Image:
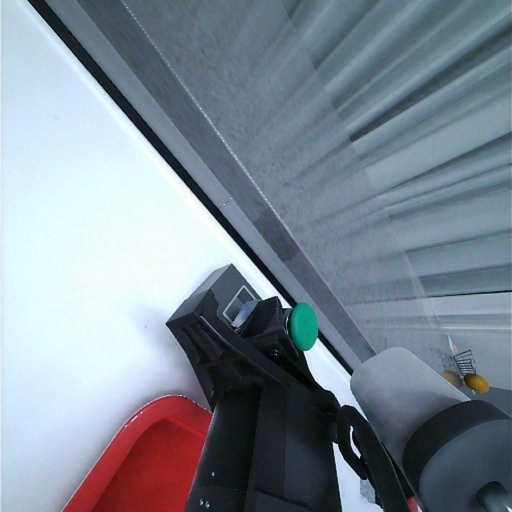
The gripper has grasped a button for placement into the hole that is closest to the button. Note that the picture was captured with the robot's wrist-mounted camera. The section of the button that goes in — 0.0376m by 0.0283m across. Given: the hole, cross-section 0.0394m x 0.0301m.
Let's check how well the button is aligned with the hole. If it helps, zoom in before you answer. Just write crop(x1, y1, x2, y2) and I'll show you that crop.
crop(180, 260, 350, 430)
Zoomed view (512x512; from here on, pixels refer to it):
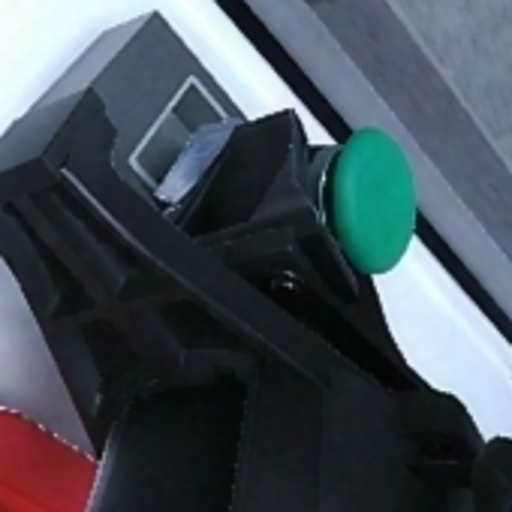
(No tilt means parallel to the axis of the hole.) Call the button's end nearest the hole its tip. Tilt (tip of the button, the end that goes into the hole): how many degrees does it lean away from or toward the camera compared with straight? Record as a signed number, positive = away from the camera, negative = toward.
-4°
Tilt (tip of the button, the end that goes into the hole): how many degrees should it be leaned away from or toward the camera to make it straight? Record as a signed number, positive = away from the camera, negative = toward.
4°
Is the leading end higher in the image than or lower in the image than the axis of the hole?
Lower
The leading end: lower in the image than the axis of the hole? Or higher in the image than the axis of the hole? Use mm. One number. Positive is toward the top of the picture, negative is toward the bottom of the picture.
-13.9
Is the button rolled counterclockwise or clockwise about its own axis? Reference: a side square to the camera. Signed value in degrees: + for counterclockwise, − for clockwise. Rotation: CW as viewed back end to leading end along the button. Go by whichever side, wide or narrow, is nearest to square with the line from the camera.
-35
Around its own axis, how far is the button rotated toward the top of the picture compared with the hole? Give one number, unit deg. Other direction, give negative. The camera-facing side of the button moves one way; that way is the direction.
-1
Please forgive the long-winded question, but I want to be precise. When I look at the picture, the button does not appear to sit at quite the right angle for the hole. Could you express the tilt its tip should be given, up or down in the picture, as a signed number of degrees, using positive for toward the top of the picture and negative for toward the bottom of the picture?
-4°
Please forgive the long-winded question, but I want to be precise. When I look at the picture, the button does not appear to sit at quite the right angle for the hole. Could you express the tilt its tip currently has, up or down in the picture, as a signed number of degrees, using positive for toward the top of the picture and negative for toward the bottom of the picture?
+4°
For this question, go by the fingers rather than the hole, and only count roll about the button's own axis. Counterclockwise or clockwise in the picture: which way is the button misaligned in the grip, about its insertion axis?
counterclockwise
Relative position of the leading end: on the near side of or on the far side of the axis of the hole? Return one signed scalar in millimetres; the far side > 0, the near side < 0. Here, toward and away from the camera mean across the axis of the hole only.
-2.7
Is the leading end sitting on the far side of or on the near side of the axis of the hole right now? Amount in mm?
2.7 mm to the near side
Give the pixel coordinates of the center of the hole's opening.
[189, 145]
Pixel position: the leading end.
[200, 184]
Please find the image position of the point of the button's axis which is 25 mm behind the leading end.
[251, 188]
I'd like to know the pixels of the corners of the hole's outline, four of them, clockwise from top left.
[191, 80], [236, 133], [186, 215], [133, 159]
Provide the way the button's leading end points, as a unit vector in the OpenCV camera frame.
[-0.70, 0.19, 0.68]
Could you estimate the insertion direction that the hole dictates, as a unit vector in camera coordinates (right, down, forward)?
[-0.65, 0.26, 0.71]
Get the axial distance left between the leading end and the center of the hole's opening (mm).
9.4
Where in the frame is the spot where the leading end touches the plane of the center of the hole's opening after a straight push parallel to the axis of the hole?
[184, 184]
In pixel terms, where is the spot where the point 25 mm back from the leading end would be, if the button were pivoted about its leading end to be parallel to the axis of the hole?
[247, 183]
